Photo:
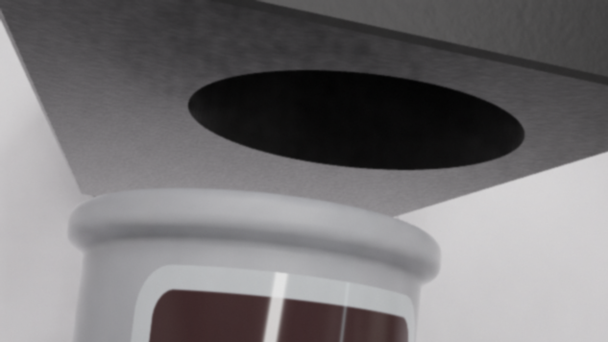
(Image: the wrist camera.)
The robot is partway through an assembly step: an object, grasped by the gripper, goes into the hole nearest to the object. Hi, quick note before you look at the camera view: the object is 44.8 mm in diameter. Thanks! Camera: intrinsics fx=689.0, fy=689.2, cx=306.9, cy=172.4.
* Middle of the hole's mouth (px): [352, 130]
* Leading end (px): [258, 232]
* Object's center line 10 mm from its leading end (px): [249, 314]
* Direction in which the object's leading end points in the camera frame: [0.09, -0.96, 0.27]
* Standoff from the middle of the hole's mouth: 16.2 mm
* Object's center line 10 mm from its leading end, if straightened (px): [248, 314]
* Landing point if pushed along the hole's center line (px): [274, 108]

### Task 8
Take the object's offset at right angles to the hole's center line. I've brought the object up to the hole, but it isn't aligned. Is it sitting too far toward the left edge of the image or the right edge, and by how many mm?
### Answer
The left edge, 10.7 mm

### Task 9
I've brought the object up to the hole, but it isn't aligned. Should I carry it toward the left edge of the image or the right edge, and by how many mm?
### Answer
The right edge, 10.7 mm

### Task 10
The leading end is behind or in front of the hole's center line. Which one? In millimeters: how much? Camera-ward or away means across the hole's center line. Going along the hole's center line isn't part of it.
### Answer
In front, 6.5 mm

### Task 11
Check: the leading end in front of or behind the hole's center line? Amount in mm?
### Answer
In front, 6.5 mm

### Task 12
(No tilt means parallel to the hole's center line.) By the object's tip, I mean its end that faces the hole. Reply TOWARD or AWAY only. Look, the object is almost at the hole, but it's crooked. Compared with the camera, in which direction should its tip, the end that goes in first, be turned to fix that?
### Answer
TOWARD

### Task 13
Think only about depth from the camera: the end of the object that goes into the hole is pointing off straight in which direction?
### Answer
Away from the camera

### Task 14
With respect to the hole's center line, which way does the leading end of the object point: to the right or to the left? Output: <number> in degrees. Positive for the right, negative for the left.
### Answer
-1
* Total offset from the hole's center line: 12.5 mm
